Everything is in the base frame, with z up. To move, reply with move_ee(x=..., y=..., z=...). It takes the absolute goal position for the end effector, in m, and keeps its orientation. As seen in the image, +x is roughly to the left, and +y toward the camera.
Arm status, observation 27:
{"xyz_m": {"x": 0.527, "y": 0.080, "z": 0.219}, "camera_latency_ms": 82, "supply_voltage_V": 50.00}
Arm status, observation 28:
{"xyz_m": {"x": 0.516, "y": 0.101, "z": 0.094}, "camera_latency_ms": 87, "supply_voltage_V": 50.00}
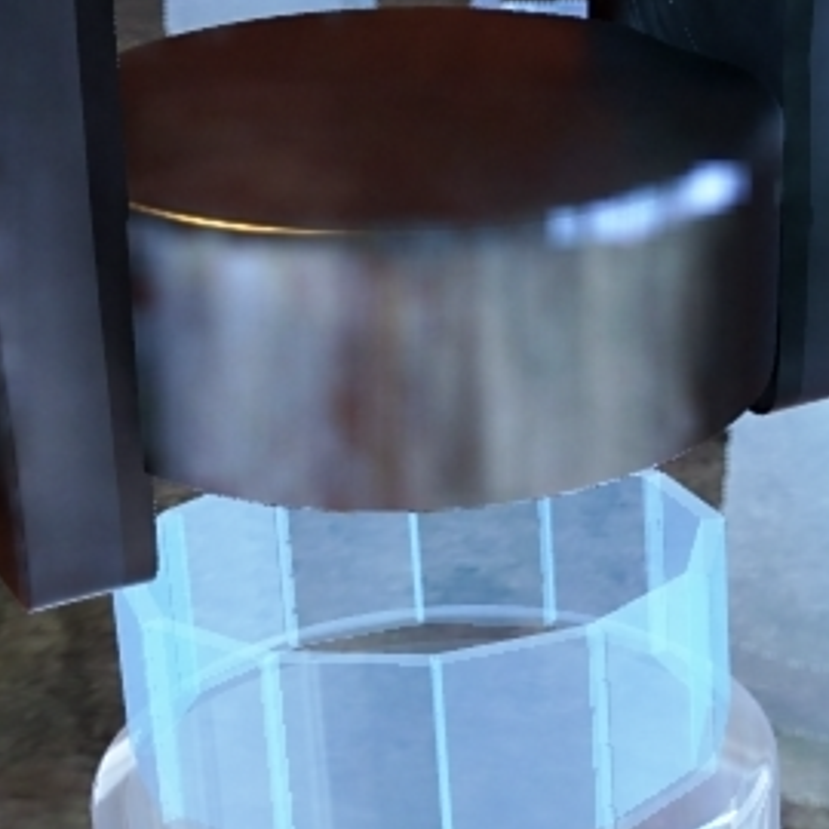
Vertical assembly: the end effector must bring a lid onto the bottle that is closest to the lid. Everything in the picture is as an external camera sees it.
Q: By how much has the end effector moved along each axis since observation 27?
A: {"x": -0.011, "y": 0.021, "z": -0.125}
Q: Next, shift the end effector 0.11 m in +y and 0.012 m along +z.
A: move_ee(x=0.516, y=0.211, z=0.106)
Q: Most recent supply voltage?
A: 50.00 V
